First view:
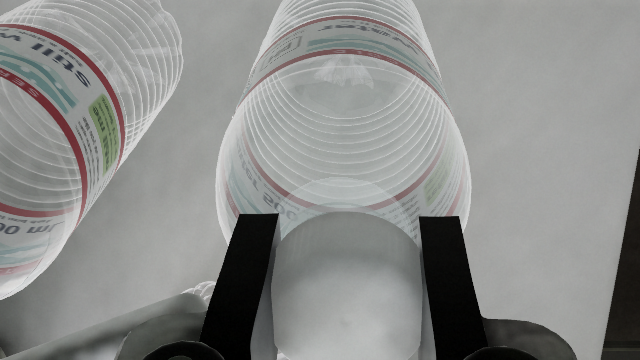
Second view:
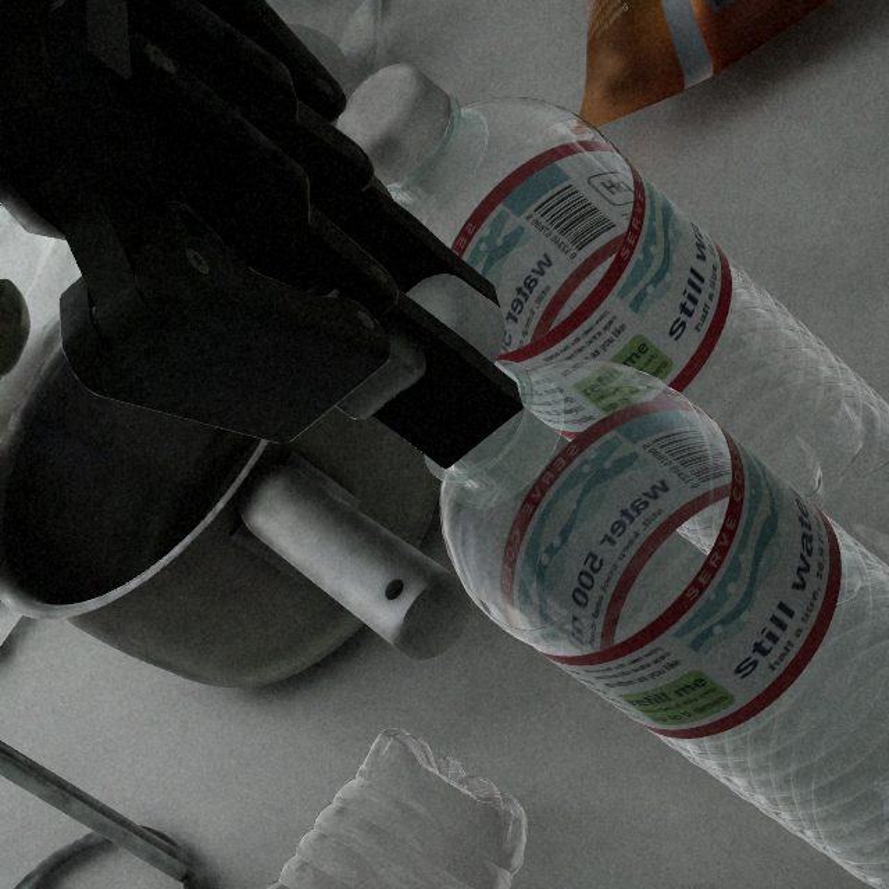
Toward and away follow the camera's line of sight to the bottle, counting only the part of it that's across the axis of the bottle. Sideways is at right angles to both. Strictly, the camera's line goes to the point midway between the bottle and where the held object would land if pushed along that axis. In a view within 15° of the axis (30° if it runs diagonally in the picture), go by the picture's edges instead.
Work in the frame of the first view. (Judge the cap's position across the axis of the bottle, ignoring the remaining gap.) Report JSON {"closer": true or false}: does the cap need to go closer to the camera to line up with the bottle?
{"closer": false}
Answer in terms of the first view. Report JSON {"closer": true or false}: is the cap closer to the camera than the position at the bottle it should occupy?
{"closer": true}
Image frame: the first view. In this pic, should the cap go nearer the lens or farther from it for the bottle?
Farther
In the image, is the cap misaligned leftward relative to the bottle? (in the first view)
No
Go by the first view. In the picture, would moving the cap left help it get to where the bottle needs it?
Yes
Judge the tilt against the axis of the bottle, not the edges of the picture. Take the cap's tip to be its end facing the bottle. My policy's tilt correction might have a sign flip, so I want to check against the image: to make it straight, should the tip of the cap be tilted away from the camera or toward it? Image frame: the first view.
The tip should be tilted away from the camera.
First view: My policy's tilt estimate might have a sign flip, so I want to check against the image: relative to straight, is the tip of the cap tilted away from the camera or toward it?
The tip is tilted toward the camera.
